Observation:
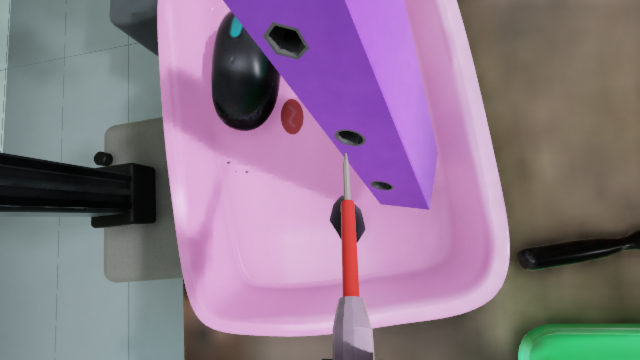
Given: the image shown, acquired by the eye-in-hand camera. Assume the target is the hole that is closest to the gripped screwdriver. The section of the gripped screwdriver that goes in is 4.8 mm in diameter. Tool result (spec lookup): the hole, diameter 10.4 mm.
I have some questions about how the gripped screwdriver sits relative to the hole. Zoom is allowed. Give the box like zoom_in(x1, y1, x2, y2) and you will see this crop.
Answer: zoom_in(270, 110, 390, 230)
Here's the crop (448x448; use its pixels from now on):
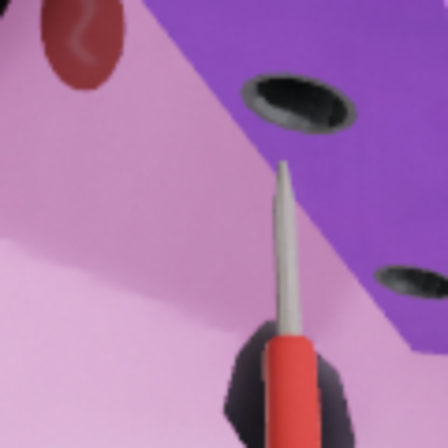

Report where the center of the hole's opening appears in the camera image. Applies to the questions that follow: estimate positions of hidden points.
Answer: [298, 104]

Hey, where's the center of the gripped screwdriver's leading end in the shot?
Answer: [282, 163]

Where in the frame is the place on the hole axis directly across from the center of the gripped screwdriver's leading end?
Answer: [286, 151]

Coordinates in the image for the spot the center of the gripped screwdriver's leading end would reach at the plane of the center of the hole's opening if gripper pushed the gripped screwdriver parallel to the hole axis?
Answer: [294, 118]

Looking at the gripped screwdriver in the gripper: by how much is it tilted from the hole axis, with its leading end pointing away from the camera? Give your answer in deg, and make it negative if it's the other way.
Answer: 16

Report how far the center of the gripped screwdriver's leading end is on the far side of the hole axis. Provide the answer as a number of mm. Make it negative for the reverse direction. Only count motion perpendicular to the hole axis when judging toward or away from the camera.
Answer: 3.2

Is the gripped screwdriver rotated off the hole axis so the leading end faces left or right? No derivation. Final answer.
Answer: Left

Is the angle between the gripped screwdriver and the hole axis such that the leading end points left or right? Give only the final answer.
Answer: Left
